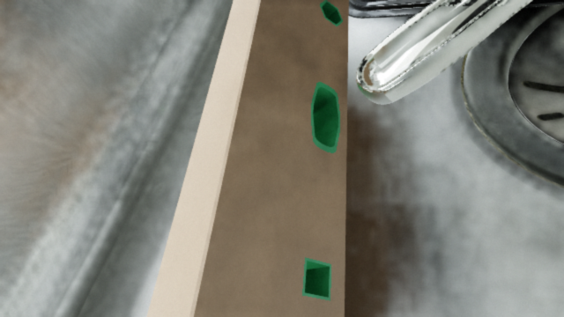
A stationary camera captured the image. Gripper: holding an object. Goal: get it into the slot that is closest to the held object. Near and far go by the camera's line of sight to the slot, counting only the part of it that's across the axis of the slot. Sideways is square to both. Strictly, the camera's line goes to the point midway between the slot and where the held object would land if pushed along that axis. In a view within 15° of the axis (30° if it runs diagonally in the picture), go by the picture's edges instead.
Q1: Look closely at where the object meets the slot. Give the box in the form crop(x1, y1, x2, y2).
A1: crop(250, 0, 470, 220)
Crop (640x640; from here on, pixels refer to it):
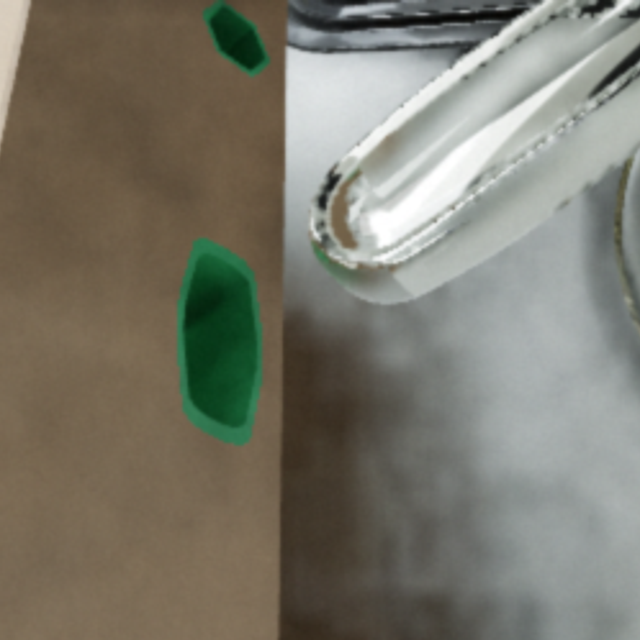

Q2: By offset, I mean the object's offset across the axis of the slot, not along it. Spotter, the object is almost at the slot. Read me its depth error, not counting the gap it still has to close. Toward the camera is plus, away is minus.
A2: -4.5 mm

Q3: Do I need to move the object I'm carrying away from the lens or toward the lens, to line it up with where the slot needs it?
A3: I need to move it toward the lens.

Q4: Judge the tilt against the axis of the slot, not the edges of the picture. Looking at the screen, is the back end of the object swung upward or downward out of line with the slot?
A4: upward

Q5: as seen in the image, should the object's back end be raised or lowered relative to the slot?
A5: it should be lowered.

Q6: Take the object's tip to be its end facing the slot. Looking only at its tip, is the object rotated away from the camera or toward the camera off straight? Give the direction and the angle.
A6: Toward the camera, 17°

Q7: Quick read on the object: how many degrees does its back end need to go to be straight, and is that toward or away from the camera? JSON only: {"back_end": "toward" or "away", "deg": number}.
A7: {"back_end": "toward", "deg": 17}

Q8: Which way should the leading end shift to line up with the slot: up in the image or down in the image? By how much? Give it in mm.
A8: Down, 0.5 mm
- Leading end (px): (324, 262)
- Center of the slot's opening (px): (221, 337)
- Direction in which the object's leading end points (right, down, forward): [-0.70, 0.49, 0.53]
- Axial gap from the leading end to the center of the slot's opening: 13.0 mm
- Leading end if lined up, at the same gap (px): (307, 280)
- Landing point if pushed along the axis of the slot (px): (239, 319)
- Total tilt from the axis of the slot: 18°
